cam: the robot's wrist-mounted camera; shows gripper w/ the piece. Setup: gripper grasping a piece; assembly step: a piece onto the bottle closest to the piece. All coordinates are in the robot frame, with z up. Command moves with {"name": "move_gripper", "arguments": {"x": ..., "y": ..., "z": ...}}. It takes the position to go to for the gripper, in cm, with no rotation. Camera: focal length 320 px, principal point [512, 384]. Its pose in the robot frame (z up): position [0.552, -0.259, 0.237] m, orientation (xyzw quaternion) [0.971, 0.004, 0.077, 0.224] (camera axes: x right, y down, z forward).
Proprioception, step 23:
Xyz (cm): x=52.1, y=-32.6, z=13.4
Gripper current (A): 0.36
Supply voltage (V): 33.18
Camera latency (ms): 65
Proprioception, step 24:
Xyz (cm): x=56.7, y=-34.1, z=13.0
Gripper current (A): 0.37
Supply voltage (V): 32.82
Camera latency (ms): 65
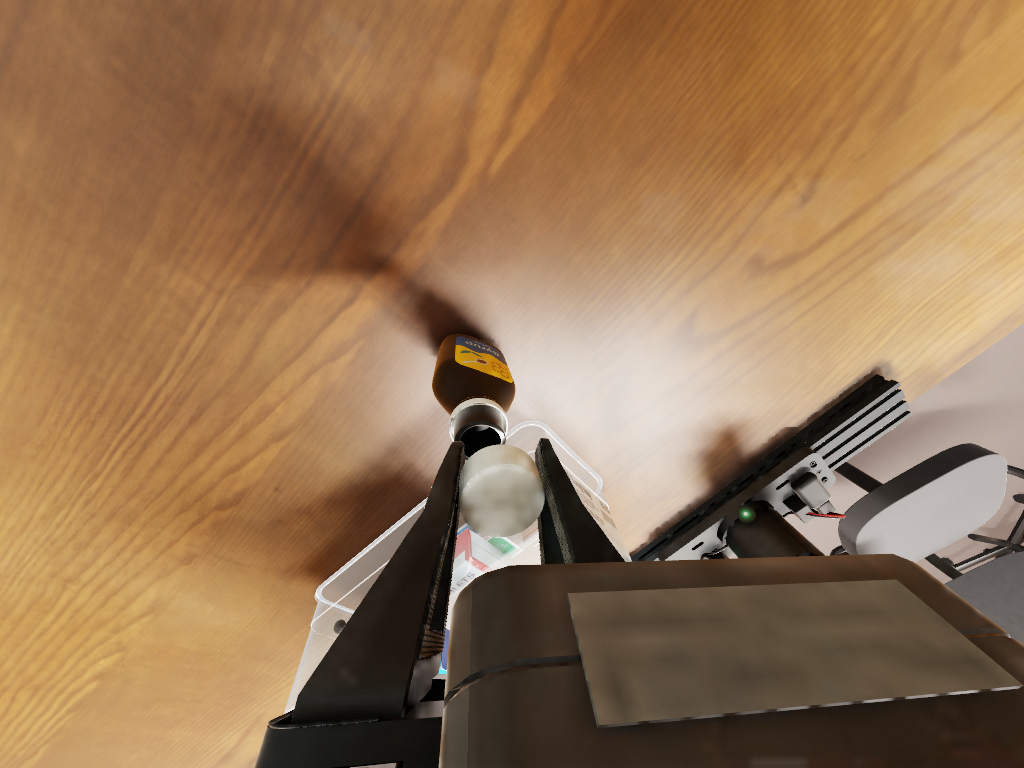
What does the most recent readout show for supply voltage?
32.82 V
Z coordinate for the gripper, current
13.0
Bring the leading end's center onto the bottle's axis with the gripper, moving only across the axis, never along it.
{"name": "move_gripper", "arguments": {"x": 56.2, "y": -34.6, "z": 13.0}}
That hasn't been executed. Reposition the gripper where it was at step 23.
{"name": "move_gripper", "arguments": {"x": 52.1, "y": -32.6, "z": 13.4}}
